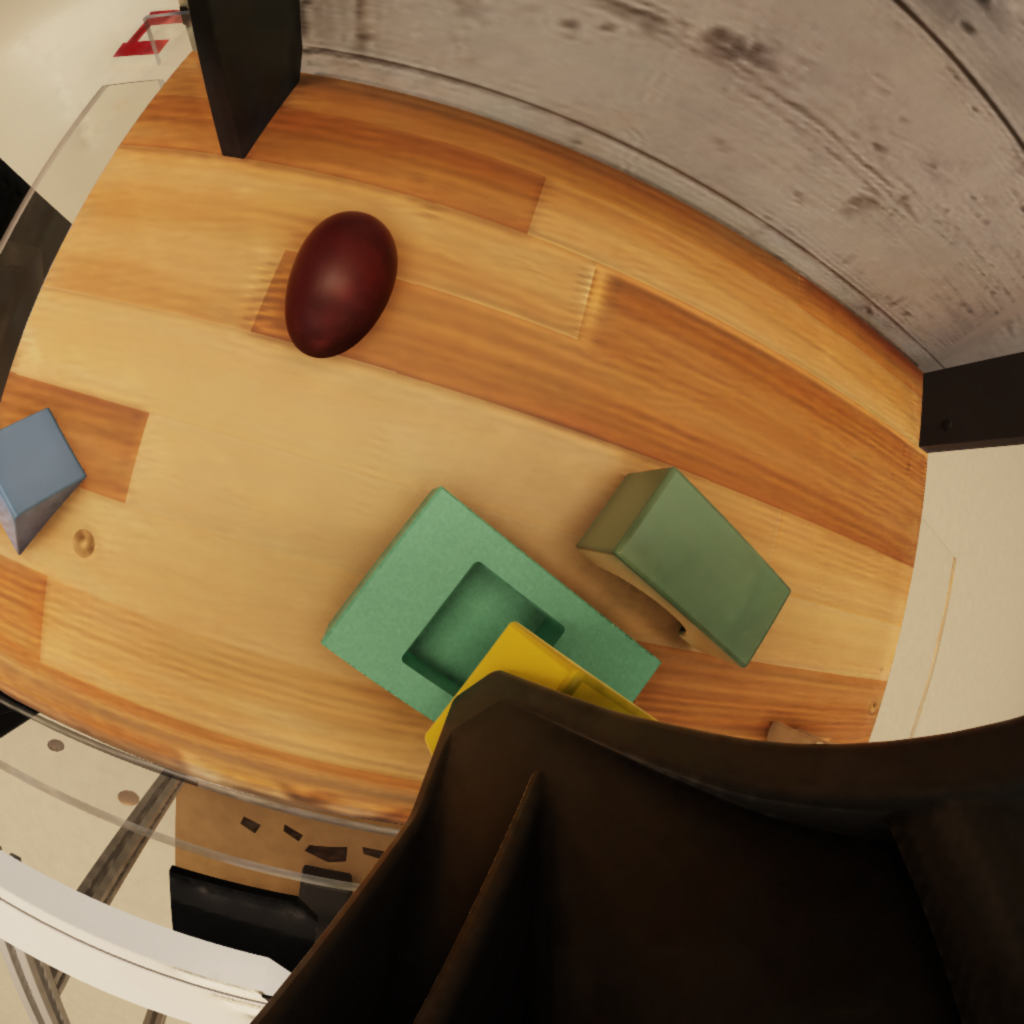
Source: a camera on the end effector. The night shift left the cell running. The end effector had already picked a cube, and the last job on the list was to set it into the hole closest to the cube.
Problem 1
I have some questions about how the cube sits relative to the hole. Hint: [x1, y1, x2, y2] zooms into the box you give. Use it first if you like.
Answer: [340, 450, 730, 840]
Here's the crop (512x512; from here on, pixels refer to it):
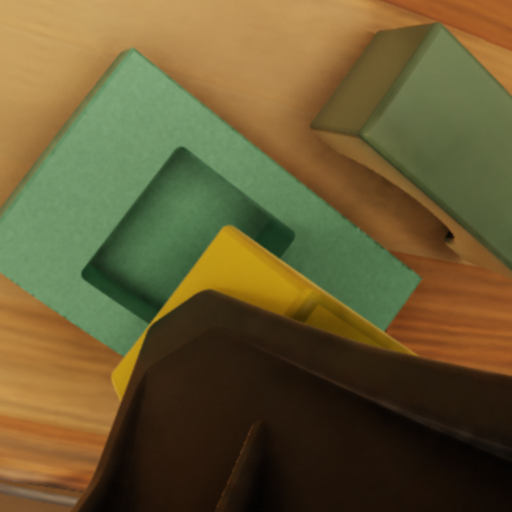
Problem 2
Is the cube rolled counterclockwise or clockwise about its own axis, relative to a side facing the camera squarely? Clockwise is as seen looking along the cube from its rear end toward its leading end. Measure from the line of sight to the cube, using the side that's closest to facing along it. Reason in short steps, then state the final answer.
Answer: Across its leading end, its midline runs from (178, 414) to (290, 266)
Square to the camera, that would run from (160, 401) to (305, 281)
So it's rolled about 15° counterclockwise
So: counterclockwise
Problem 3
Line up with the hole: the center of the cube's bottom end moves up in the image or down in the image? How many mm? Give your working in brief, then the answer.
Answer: Leading end at (234, 342), hole at (191, 255)
Gap along the axis ≈ 29.3 mm
Pushed straight in, it lands at (194, 288)
Its miss has a component of 33.0 px down in the image
Scale that way ≈ 4.85 px/mm
Offset = 33.0 / 4.85 = 6.8 mm
So: up, 6.8 mm
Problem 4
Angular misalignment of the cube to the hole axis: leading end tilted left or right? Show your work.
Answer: Leading end at (234, 342)
10 mm back along its center line: (258, 370)
If it were straight, that would be at (252, 367)
The difference has a component of 6.6 px right
At about 6.72 px/mm, that's 6.6 / 6.72 = 1.0 mm
Its rear end leans asin(1.0 / 10) = 6° that way, so its leading end points left
So: left
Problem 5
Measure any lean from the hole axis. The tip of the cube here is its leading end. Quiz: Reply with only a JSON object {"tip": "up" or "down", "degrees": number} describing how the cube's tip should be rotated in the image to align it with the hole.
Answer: {"tip": "down", "degrees": 4}
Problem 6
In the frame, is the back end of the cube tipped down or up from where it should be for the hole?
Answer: down
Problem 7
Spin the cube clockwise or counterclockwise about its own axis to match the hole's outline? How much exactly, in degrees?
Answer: clockwise, 1 degree
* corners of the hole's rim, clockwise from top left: (179, 143), (298, 234), (202, 358), (78, 275)
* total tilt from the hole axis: 7 degrees
